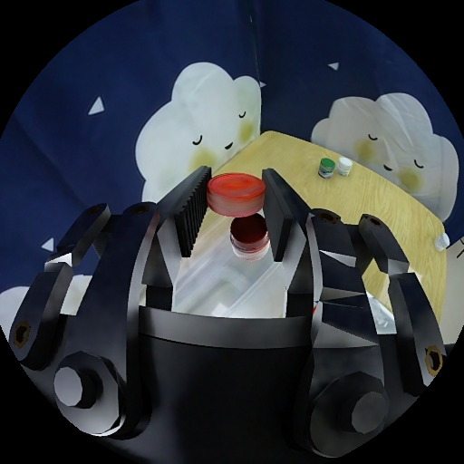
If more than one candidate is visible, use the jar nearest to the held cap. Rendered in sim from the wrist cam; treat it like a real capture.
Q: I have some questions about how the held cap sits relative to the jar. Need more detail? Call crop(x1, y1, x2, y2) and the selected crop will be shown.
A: crop(180, 150, 300, 270)
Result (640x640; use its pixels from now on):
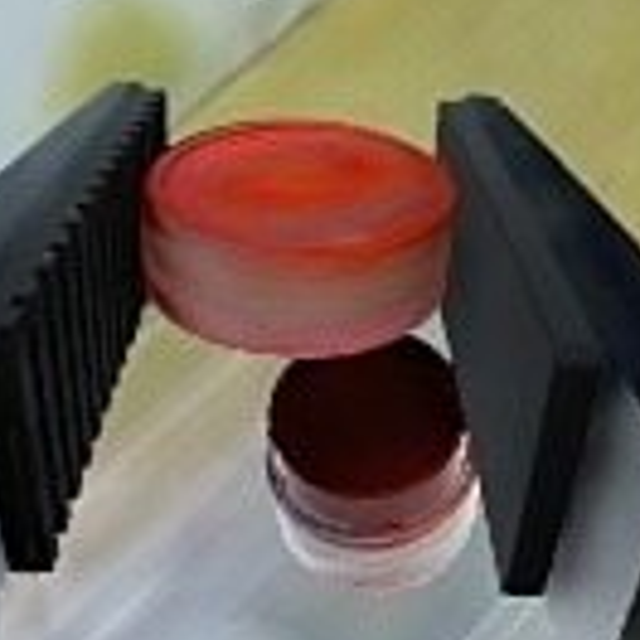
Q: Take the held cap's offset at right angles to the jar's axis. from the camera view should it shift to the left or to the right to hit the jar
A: to the right
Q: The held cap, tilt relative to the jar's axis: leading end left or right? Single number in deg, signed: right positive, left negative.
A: -10
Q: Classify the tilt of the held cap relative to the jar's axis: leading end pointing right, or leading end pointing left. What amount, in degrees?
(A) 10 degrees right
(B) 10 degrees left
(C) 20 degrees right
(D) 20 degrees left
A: B
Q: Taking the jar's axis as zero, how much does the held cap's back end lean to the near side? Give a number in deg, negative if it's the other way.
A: -17
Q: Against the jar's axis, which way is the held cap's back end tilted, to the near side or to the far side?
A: Far side
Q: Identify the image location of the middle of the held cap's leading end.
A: (295,269)
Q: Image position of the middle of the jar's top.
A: (367,409)
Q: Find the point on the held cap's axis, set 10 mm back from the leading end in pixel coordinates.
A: (297,189)
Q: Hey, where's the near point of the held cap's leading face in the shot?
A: (314,360)
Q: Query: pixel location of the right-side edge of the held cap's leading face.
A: (443,269)
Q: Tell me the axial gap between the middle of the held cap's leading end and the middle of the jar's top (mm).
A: 31.1 mm
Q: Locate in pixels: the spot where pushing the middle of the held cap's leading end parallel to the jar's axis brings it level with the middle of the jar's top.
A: (322,413)
